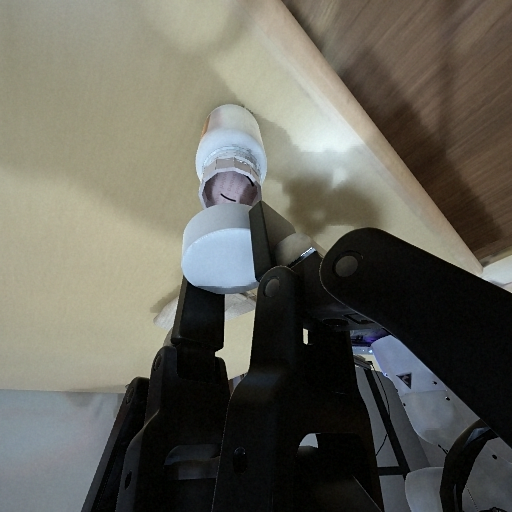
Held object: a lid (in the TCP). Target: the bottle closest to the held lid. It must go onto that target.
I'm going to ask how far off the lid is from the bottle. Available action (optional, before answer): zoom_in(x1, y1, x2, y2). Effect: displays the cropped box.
zoom_in(140, 130, 290, 280)
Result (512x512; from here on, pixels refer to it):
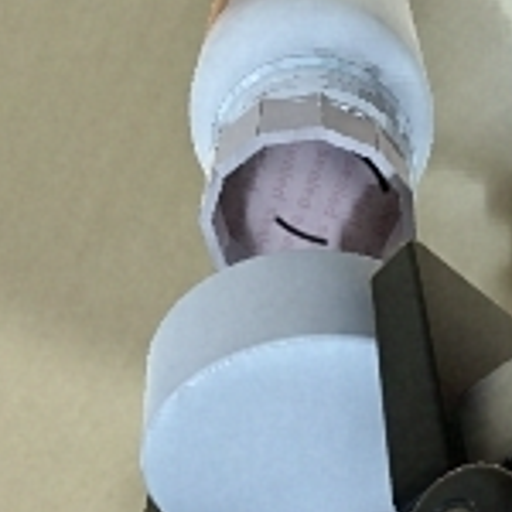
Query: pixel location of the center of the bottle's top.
[310, 232]
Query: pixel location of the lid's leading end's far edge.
[308, 476]
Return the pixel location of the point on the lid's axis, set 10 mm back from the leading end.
[315, 430]
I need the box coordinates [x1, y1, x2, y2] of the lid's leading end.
[146, 248, 458, 476]
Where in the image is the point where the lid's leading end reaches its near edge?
[309, 247]
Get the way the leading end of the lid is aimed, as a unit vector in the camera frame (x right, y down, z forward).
[-0.17, -0.73, 0.66]
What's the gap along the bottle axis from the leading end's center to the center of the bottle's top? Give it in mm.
37.1 mm
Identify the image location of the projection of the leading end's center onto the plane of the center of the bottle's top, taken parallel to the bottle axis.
[309, 232]
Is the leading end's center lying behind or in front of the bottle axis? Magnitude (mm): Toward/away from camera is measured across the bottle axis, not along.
0.0 mm
